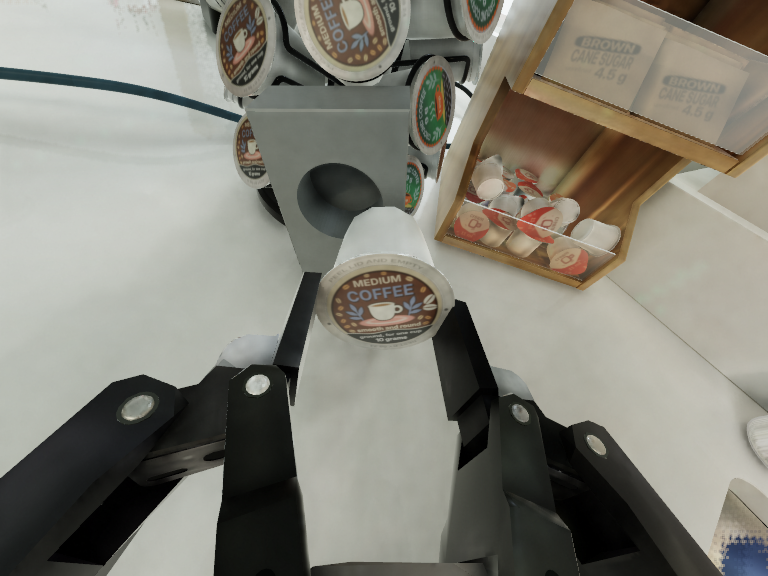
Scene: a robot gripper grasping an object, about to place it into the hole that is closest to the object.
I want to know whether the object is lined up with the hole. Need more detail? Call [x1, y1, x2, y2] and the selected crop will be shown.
[260, 110, 570, 420]
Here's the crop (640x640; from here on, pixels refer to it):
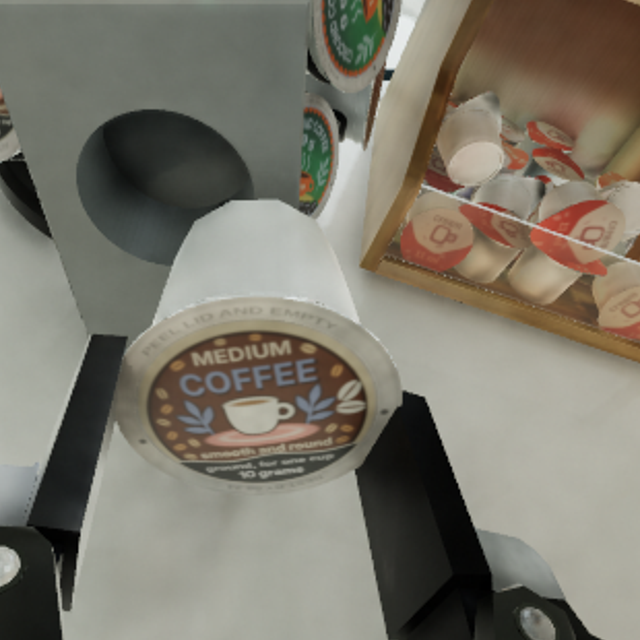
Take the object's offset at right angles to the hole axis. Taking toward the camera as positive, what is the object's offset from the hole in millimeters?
-1.4 mm
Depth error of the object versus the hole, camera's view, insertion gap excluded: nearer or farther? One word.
farther
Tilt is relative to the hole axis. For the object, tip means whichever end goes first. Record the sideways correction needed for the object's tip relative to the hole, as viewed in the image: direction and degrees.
Right, 1.6°
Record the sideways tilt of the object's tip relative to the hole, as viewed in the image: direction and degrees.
Left, 1.6°
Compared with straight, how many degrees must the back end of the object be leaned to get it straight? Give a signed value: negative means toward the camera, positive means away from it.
+7.7°
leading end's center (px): (256, 269)
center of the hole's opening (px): (166, 197)
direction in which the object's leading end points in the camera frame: [0.00, -0.68, 0.73]
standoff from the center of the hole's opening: 19.1 mm
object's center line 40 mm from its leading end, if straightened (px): (245, 408)
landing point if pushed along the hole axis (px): (259, 221)
